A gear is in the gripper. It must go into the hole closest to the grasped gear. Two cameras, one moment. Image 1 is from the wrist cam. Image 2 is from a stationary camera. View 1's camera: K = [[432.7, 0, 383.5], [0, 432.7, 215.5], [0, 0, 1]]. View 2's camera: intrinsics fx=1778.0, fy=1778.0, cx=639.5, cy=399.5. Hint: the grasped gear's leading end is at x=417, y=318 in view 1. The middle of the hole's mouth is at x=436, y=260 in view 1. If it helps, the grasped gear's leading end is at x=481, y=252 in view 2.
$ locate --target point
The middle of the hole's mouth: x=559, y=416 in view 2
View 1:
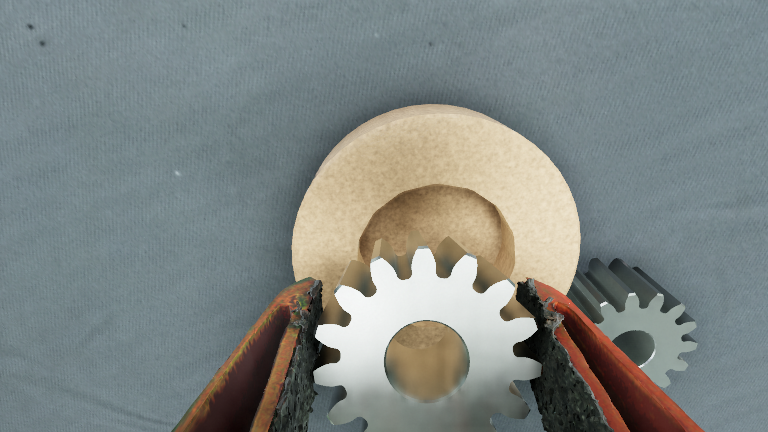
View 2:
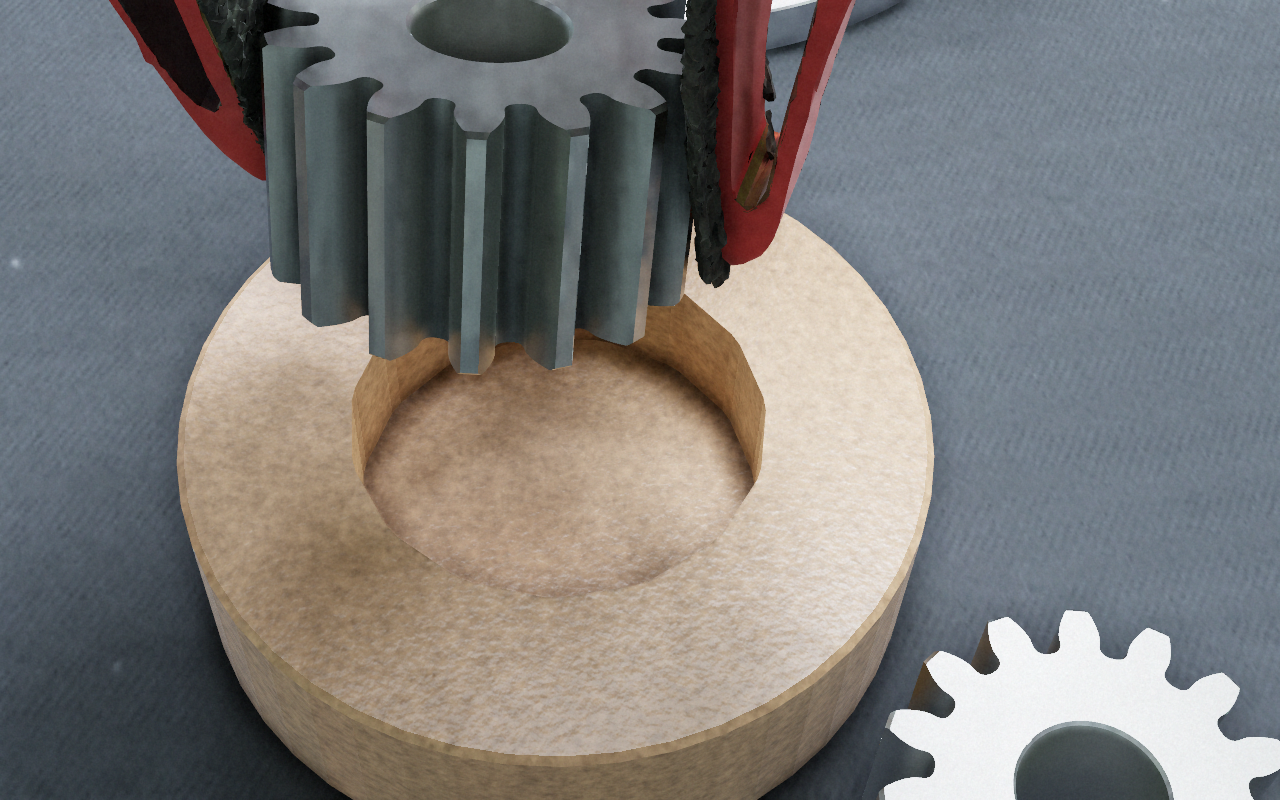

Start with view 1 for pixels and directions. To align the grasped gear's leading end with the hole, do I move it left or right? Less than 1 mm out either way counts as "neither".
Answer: Right
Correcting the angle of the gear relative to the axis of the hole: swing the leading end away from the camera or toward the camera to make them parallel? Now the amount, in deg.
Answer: Toward, 16 degrees
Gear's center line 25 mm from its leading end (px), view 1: x=426, y=361
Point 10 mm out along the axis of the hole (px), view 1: x=440, y=276
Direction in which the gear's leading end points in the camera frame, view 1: [0.01, -0.08, 1.00]
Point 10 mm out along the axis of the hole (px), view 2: x=559, y=362
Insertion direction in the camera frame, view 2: [-0.04, 0.60, 0.80]
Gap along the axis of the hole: 28 mm
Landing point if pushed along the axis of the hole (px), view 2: x=490, y=412
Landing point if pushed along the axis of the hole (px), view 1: x=410, y=265
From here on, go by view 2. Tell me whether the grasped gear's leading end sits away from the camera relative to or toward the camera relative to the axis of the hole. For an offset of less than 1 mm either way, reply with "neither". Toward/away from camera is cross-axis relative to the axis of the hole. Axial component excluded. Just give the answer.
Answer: neither
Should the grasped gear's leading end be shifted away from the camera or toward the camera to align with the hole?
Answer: Toward
